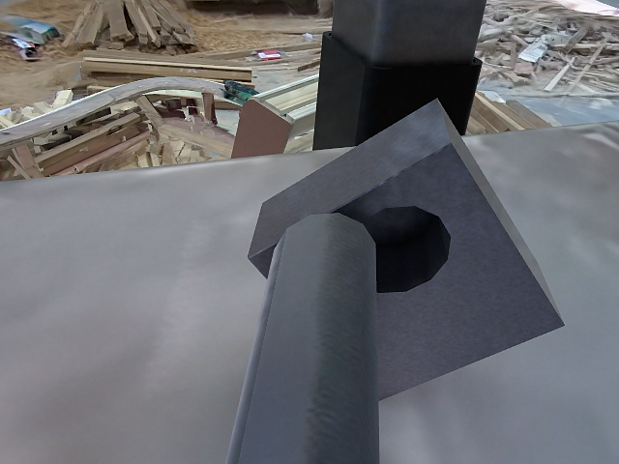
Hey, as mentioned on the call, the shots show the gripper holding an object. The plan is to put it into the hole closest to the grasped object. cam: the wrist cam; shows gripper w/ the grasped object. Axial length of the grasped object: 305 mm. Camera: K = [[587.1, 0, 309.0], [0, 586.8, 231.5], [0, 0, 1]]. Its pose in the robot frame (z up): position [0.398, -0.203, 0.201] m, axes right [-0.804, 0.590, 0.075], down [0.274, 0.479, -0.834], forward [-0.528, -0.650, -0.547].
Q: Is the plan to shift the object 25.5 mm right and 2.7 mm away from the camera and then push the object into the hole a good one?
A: Yes. It's already straight, so go ahead.
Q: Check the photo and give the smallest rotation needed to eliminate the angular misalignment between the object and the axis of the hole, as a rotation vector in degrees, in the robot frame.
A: [-1, 1, 0]
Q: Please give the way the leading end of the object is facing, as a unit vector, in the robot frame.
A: [-0.65, -0.76, -0.03]
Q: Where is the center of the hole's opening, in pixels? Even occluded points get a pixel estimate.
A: x=395, y=251
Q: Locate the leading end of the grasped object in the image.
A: x=324, y=257
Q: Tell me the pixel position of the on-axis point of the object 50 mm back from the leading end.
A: x=315, y=355
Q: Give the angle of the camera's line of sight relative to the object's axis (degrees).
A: 33.6 degrees
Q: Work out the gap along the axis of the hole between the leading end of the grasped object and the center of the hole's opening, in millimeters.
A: 7.4 mm
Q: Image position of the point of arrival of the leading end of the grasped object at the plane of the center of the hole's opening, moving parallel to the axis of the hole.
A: x=325, y=245
